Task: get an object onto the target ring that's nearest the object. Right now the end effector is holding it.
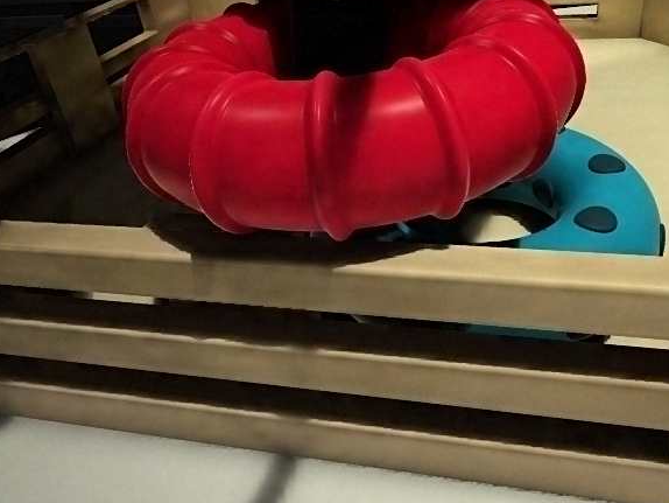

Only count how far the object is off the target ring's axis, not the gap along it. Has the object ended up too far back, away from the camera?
No

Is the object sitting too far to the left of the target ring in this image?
Yes

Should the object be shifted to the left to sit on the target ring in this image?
No
